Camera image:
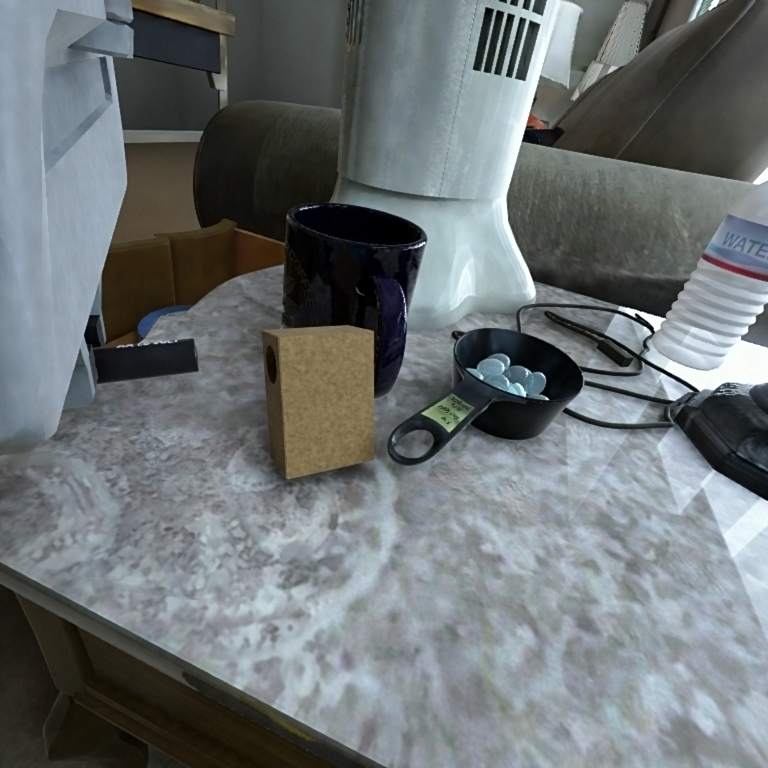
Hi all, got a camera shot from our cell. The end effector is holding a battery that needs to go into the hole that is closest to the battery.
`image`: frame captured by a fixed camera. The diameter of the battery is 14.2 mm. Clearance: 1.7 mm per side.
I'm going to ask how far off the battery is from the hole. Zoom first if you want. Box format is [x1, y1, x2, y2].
[40, 230, 350, 540]
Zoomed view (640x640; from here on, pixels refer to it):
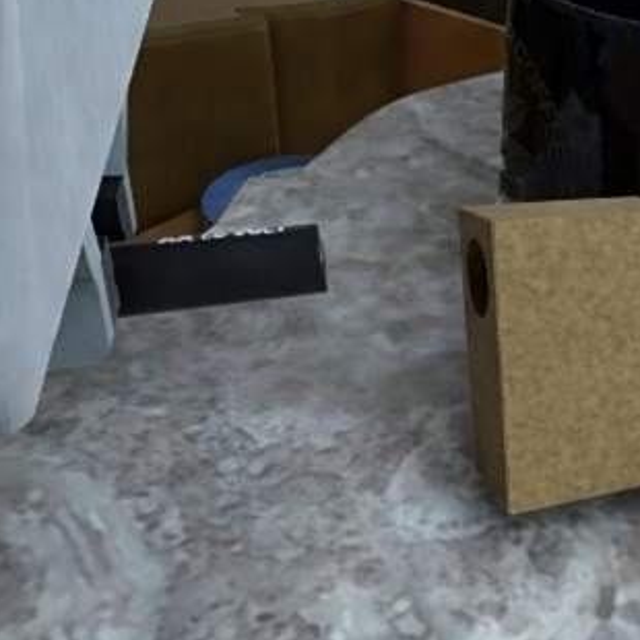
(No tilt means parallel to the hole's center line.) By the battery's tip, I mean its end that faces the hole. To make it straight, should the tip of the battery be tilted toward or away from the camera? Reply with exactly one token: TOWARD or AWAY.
AWAY
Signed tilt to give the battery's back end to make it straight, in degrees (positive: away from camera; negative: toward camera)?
-7°
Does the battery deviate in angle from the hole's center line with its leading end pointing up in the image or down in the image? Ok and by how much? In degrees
2° up
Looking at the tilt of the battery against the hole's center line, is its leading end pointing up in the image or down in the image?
up
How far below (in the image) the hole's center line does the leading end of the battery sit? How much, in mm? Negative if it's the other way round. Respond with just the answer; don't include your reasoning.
-6.8
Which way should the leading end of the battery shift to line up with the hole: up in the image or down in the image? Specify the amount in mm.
6.8 mm down
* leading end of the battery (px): [325, 258]
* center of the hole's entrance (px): [477, 277]
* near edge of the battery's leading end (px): [323, 257]
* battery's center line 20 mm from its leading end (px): [213, 270]
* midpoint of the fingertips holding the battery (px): [72, 304]
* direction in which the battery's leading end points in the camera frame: [0.92, -0.14, 0.36]
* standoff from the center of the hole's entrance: 29.6 mm
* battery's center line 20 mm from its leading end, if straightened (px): [212, 266]
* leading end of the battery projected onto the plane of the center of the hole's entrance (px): [472, 246]
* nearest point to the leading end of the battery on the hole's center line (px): [330, 291]
